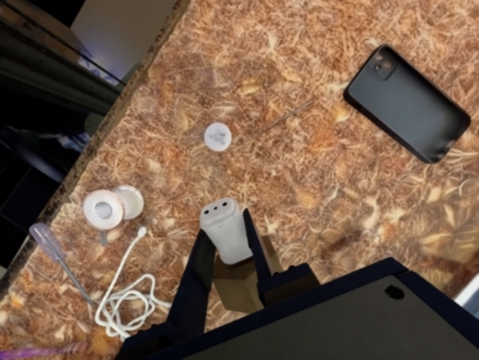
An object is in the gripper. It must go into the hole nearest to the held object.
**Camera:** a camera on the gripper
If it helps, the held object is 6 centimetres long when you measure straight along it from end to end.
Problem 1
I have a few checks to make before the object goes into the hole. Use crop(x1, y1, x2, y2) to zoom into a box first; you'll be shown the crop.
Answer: crop(170, 180, 280, 290)
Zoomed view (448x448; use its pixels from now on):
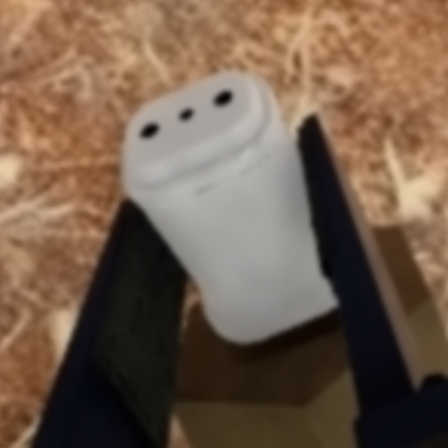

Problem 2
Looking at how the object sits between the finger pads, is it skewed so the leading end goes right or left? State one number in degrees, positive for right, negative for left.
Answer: -3

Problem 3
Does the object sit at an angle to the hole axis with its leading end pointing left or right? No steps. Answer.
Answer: right

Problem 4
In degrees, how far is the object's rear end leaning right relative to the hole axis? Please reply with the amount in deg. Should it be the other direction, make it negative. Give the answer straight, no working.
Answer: -6

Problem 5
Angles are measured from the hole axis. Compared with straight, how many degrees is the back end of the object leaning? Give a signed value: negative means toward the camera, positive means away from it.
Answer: -24°

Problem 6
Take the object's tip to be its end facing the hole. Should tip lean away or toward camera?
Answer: toward

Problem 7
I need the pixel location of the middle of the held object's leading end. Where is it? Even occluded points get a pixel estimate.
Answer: (282, 269)

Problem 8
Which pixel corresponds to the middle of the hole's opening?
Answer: (296, 301)

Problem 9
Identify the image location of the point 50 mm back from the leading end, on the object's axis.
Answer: (204, 143)

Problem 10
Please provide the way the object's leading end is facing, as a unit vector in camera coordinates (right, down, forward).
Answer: [0.36, 0.79, 0.50]

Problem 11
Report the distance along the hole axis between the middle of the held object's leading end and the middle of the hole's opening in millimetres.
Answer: 10 mm

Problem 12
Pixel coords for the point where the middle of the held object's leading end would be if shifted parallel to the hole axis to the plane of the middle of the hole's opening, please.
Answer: (296, 302)

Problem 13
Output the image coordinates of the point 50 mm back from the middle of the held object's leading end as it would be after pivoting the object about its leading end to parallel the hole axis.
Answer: (211, 100)
